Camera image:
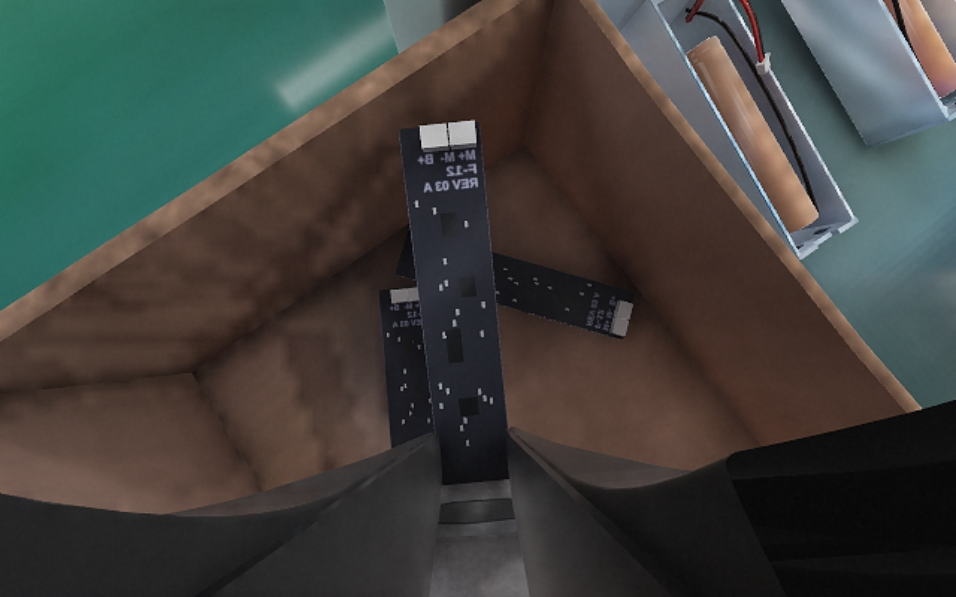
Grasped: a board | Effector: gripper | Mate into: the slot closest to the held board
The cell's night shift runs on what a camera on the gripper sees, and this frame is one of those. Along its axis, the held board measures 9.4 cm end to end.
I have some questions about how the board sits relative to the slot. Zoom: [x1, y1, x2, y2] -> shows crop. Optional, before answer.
[270, 210, 640, 580]
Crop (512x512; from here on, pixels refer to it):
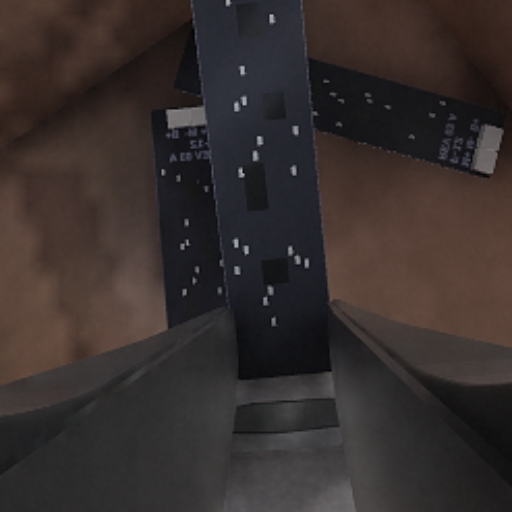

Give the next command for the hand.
Tilt the board's tail end 4.7° toward the camera, pivoting on its leading end. Shift the board 8.7 mm toward the camera. Then push it straight in.

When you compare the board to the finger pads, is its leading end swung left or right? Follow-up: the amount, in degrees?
Right, 1.5°
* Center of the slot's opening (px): (291, 415)
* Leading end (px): (286, 374)
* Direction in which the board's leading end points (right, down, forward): [0.10, 0.99, 0.13]
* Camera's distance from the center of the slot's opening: 10.7 cm
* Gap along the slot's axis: 1.7 mm
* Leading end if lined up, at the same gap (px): (290, 407)
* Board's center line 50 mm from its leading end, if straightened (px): (266, 132)
